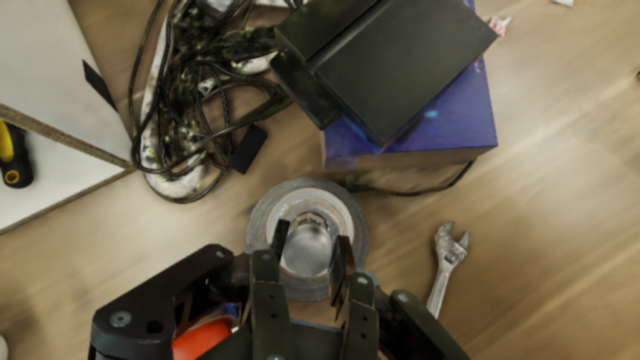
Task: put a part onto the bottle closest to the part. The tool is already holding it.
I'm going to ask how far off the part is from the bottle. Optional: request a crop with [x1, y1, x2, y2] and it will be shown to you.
[250, 190, 370, 310]
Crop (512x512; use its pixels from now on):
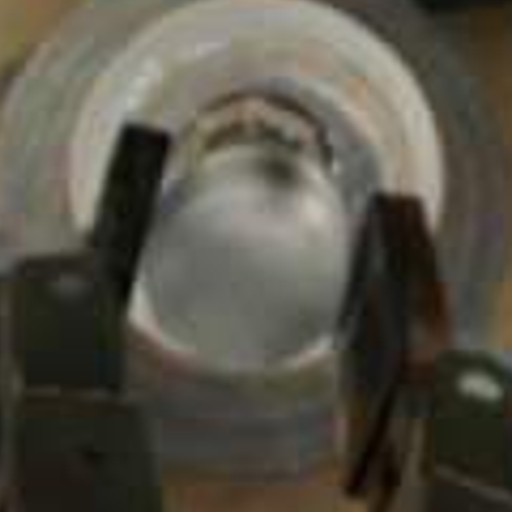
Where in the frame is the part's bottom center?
(249,238)
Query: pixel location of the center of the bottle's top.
(250,177)
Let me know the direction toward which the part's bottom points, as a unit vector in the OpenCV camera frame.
[-0.03, -0.27, 0.96]
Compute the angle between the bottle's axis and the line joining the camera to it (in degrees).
2
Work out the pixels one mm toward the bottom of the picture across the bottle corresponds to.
7.1
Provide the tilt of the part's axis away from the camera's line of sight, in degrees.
27
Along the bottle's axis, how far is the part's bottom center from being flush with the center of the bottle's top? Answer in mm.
Can't tell exactly from nearly end-on: about 6 to 29 mm. A look from the side would settle it.
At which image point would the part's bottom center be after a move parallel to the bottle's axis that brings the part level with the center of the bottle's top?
(249,238)
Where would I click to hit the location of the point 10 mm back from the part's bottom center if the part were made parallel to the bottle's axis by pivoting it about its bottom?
(248,238)
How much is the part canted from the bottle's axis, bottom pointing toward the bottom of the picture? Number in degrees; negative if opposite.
-26
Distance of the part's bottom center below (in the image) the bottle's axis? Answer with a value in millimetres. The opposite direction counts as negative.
8.5
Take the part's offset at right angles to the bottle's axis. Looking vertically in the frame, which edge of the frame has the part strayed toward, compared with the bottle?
The bottom edge
